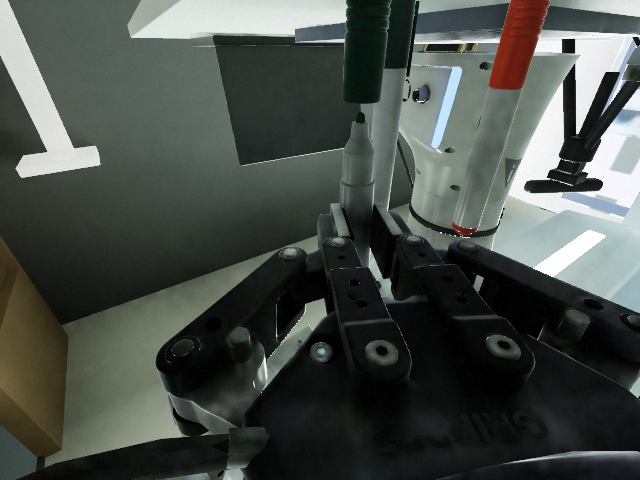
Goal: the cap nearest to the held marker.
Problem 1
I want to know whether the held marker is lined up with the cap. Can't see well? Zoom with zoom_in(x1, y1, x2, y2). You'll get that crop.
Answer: zoom_in(320, 80, 420, 180)
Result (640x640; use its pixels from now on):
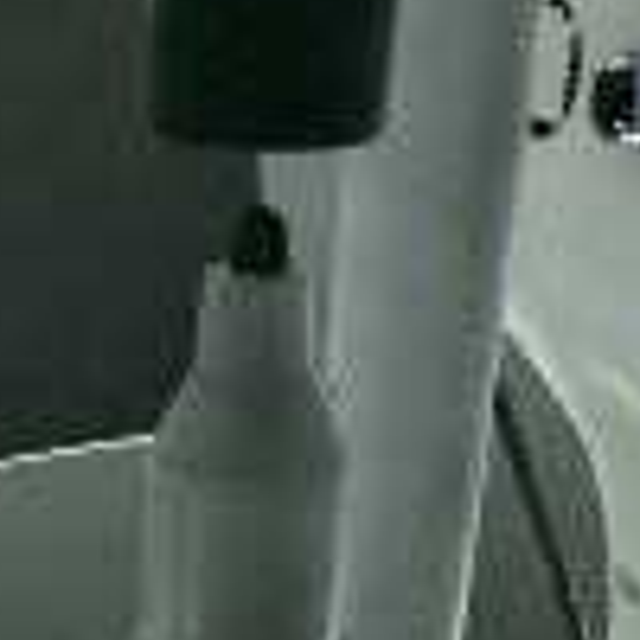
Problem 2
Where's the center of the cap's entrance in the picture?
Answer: (264, 131)
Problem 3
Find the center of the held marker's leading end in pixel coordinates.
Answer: (261, 207)
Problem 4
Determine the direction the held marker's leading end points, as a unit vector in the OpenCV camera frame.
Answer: [-0.02, -0.84, -0.53]
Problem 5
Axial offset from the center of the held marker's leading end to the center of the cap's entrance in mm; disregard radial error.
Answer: 4.2 mm
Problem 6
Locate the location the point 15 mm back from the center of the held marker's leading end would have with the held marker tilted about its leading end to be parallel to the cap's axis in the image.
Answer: (247, 437)
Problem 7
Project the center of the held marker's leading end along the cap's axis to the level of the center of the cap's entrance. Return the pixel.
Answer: (265, 137)
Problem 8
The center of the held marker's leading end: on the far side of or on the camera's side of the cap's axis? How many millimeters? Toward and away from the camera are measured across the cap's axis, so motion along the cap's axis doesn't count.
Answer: Can't tell exactly from this view: somewhere between 9.0 mm to the camera's side and 3.0 mm to the far side. I'd look again from closer, or from another side.
